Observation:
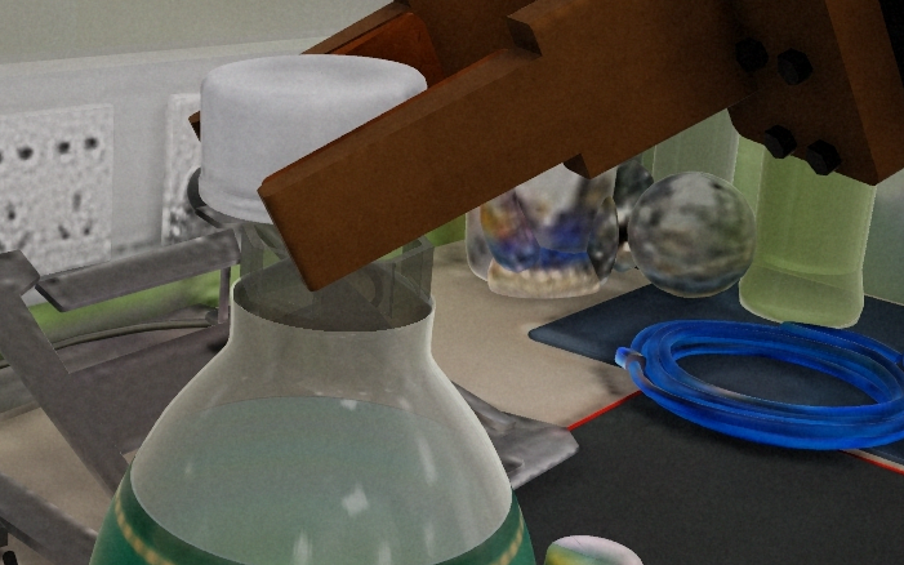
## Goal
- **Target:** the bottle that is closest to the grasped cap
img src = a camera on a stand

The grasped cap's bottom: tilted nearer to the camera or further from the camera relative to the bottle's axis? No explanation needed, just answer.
Further
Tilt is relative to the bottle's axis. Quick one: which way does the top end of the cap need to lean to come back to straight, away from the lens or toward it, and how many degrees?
Away from the lens, 1.7°
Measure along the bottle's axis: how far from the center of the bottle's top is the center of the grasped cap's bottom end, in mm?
4 mm
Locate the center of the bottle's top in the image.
(337, 235)
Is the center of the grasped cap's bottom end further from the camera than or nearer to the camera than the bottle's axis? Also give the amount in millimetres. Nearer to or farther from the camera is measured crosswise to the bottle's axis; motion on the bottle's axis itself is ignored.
Further, 5 mm
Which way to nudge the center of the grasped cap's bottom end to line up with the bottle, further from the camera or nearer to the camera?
Nearer
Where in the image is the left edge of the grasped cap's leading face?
(199, 192)
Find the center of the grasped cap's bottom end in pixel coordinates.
(314, 192)
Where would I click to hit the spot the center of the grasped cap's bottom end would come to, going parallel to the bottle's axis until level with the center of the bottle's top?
(312, 222)
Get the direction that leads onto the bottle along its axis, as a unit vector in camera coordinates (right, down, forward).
[-0.06, 0.97, 0.23]
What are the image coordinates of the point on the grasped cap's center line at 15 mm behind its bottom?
(313, 80)
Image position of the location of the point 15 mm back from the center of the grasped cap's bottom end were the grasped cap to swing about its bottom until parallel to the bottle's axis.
(321, 80)
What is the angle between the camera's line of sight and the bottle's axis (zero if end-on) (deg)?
73.3 degrees
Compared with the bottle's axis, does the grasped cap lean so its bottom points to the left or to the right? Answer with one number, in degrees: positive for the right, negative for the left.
+3.7
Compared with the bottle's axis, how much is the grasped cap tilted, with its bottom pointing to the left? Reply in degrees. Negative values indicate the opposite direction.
-3.7
